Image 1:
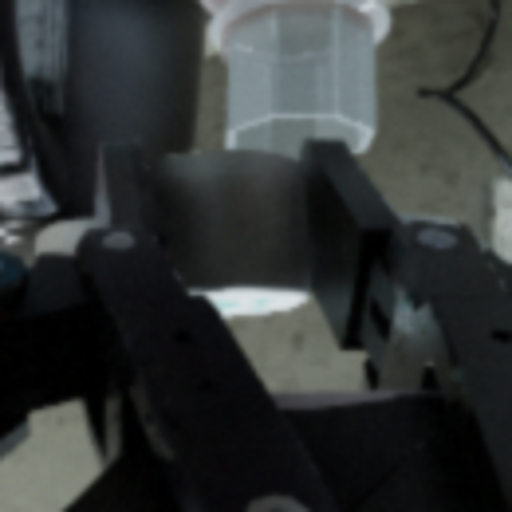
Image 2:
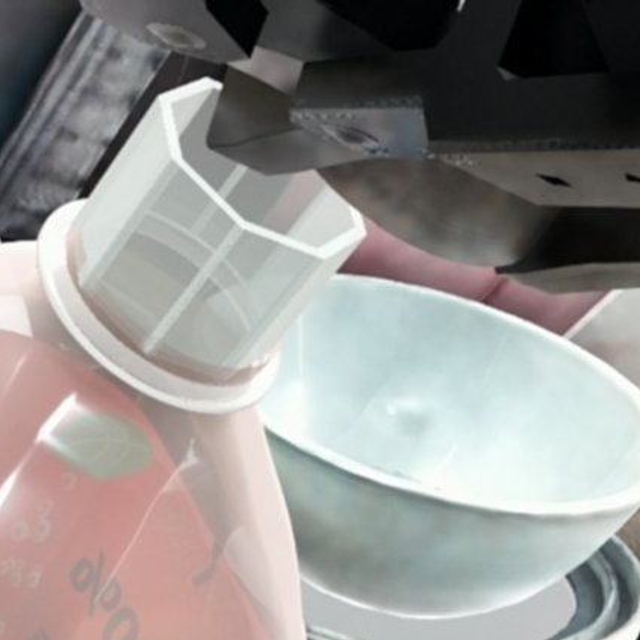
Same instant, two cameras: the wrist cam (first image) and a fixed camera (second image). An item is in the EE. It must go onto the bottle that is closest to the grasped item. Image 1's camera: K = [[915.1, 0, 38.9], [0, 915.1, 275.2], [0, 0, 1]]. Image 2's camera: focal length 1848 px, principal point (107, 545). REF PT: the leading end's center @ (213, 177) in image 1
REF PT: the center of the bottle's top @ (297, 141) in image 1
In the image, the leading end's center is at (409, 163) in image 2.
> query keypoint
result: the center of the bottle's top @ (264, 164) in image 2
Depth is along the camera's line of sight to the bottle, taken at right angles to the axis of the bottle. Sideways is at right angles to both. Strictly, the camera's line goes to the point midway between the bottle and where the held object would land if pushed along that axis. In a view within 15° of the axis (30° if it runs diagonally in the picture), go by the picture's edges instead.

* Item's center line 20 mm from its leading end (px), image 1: (218, 284)
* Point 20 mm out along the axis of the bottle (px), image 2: (373, 22)
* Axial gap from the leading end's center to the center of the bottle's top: 7.0 mm
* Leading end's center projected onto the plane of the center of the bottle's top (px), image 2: (372, 208)
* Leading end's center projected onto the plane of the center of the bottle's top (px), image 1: (215, 141)
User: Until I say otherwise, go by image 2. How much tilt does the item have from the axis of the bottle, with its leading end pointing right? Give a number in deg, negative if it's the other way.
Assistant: 4.1
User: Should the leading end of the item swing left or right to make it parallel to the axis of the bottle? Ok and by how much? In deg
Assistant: Left, 4.1°
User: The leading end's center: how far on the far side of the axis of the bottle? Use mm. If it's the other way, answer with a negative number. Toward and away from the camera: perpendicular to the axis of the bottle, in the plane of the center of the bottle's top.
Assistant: 8.1
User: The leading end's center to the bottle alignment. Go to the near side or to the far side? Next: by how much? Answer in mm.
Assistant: Near side, 8.1 mm
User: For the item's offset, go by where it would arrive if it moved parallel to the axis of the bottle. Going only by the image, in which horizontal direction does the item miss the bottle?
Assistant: Rightward
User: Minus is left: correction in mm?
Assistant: -12.2 mm
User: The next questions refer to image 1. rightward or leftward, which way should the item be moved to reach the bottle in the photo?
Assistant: rightward
